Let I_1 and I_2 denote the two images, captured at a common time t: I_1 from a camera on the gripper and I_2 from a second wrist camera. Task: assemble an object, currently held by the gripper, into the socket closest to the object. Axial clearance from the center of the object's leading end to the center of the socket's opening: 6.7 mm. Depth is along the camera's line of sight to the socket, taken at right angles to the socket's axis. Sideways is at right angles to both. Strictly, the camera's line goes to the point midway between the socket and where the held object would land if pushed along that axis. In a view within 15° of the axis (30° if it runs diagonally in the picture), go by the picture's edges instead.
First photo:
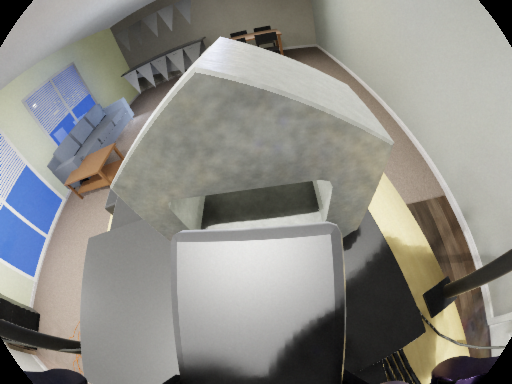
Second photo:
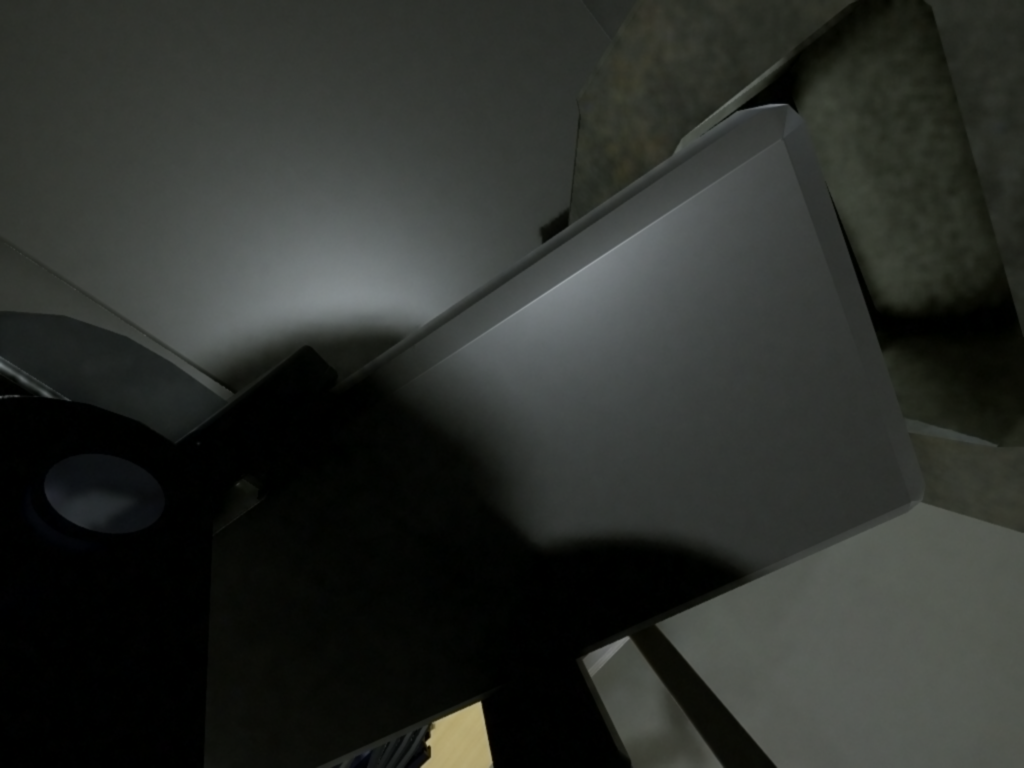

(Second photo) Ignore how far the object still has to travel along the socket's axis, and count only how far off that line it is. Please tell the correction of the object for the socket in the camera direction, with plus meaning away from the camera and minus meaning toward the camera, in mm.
-2 mm
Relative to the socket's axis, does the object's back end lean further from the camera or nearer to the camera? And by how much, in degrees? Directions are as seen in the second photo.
14.2° further
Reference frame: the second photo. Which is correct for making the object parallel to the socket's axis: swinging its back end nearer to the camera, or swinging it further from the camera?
Nearer
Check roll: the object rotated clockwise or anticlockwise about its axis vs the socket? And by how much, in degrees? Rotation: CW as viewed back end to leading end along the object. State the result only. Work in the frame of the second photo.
0.7° clockwise
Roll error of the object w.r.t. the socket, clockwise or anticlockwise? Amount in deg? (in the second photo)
0.7° clockwise
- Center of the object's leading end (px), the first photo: (256, 231)
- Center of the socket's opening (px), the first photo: (251, 215)
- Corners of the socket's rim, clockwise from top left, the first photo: (163, 201), (334, 178), (325, 224), (198, 238)
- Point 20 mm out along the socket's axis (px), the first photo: (252, 260)
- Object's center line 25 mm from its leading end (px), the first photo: (258, 290)
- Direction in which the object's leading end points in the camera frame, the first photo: [-0.04, -0.95, 0.31]
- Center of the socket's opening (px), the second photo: (827, 281)
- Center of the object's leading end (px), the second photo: (792, 313)
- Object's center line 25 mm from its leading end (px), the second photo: (660, 387)
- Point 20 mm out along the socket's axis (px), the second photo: (748, 353)
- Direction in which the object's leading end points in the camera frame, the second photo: [0.84, -0.52, -0.16]
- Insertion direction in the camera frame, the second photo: [0.77, -0.62, 0.15]
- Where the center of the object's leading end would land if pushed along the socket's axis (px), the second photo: (817, 290)
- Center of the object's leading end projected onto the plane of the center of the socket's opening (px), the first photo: (255, 217)
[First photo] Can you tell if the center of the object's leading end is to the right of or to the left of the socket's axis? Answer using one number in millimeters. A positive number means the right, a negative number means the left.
2
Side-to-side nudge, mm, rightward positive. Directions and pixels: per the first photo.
-2 mm
